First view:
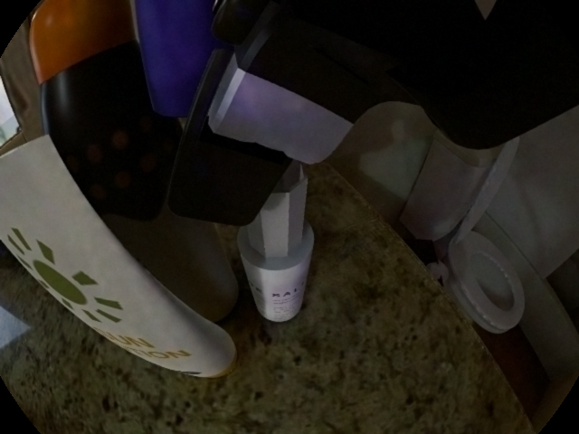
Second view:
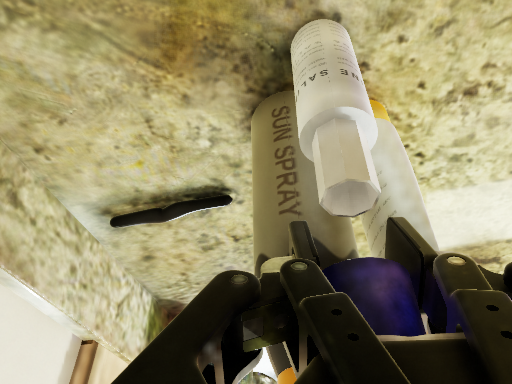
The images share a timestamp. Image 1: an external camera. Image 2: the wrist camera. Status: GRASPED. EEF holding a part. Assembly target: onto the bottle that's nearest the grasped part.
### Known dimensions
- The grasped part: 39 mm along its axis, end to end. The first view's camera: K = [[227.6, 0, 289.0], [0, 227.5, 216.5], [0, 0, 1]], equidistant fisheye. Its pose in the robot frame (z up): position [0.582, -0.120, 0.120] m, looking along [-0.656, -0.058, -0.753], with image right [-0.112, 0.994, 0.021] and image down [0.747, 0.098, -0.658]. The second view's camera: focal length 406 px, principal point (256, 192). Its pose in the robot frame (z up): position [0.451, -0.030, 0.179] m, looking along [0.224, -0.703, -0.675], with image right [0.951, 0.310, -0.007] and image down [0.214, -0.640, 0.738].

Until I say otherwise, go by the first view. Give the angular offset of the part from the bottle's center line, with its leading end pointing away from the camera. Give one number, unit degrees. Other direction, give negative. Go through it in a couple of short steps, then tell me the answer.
If it were straight, the part would be seen about 75° from end-on
It's seen about 74° from end-on
Its back end leans 75 - 74 = 1° towards the camera, so its leading end points away from the camera
Answer: 1

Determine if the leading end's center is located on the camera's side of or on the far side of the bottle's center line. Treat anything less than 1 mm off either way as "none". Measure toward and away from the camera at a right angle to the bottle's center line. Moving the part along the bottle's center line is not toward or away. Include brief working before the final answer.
The first view: leading end at (220, 89), bottle at (272, 170)
The second view: leading end at (359, 283), bottle at (350, 199)
Let g be the gap along the axis, d the offset away from the first view's camera, and s the offset to the right in the first view
s ≈ -12.9 mm
In the first view it looks 21.9 mm out along the axis: 0.8 g + 0.6 d + 0.06 s = 21.9
In the second view it looks -2.6 mm across the axis (right is positive): -0.95 d + 0.31 s = -2.6
Solving: g = 29.4 mm, d = -1.5 mm
Answer: camera's side
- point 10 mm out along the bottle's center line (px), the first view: (271, 144)
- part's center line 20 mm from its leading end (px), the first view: (213, 13)
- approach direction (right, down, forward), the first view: [-0.02, 0.66, 0.75]
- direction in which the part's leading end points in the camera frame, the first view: [-0.03, 0.65, 0.76]
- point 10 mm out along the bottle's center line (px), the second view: (354, 219)
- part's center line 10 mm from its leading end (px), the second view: (364, 309)
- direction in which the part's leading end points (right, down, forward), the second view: [-0.01, -0.73, 0.68]
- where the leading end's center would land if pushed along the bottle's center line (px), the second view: (347, 219)
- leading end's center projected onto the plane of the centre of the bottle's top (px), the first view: (233, 177)
